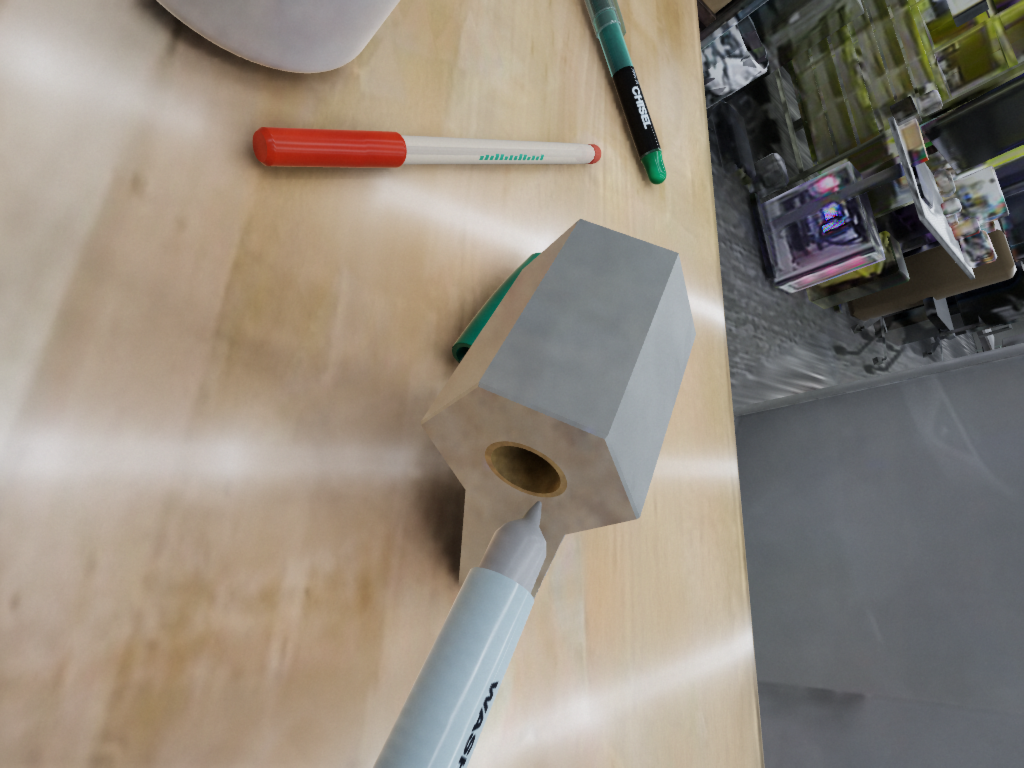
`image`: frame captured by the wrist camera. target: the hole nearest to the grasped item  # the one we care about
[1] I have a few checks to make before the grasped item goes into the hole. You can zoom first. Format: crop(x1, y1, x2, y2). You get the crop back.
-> crop(320, 350, 680, 710)
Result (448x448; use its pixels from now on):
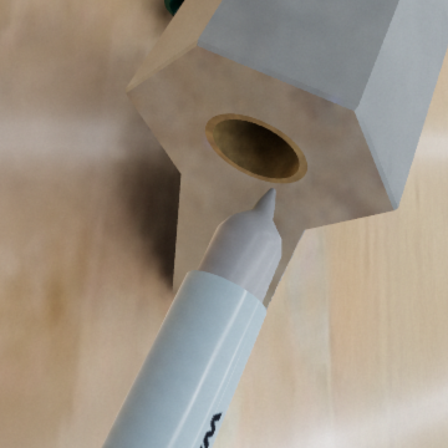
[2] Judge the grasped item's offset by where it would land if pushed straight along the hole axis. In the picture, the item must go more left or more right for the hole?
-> More left
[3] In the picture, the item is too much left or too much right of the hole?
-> Too much right
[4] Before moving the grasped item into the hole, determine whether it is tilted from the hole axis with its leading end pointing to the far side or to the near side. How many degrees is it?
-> 2.0° to the near side
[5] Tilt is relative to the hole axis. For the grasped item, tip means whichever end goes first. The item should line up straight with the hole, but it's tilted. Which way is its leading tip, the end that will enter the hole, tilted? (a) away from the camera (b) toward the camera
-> b
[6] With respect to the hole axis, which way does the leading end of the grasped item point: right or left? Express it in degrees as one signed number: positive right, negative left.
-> 0.4
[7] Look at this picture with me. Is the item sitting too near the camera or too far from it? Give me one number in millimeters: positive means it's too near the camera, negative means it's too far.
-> -2 mm
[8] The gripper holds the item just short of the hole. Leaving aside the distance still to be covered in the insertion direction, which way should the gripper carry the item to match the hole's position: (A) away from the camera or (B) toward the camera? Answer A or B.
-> B
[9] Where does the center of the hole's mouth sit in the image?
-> (255, 149)
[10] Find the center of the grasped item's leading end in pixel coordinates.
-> (273, 189)
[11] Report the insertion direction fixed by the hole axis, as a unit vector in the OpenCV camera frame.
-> [0.40, -0.70, 0.60]
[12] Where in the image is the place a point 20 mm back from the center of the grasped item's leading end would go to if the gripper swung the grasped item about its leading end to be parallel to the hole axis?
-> (208, 335)
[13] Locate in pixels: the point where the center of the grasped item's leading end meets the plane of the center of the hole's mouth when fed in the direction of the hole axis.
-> (281, 171)
